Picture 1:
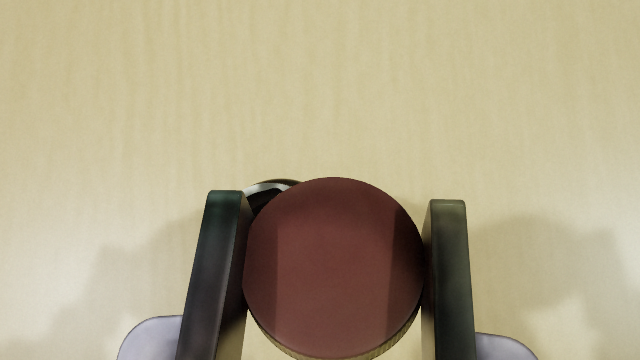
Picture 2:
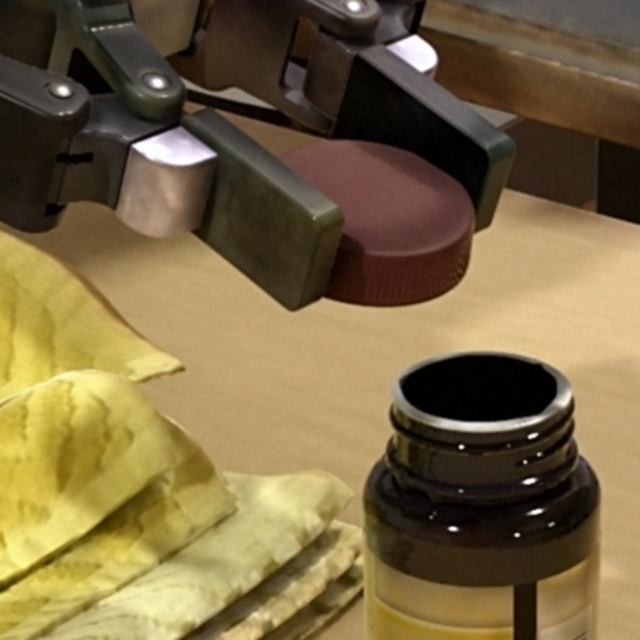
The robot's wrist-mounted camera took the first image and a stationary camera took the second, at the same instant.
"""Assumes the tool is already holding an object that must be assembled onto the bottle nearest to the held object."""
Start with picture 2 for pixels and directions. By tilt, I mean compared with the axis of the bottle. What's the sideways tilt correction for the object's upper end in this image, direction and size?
Left, 10°
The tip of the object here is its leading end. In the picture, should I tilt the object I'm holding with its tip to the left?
No
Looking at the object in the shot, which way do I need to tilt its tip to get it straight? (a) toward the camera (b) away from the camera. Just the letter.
a
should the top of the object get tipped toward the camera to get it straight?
no
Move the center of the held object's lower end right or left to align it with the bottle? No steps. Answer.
right
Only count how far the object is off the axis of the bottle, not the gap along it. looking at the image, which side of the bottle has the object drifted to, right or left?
left
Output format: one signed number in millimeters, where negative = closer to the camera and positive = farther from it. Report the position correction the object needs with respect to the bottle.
10.0
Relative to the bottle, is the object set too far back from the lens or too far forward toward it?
Too far forward toward the lens, 10.0 mm.
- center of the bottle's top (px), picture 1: [267, 238]
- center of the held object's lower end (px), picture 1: [333, 273]
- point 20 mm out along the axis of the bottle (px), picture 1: [253, 231]
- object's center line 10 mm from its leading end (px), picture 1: [331, 261]
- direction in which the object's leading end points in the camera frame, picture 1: [0.07, 0.42, 0.90]
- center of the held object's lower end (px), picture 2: [359, 244]
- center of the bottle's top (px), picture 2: [481, 388]
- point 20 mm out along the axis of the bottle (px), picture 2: [481, 294]
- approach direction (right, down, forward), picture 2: [0.02, 0.90, 0.43]
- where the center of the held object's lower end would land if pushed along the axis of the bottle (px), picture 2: [362, 412]
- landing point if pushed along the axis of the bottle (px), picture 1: [340, 275]
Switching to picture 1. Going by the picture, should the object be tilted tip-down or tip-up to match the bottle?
tip-up
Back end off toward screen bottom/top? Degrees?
Toward screen top, 14°
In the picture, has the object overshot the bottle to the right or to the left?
It has overshot to the right.
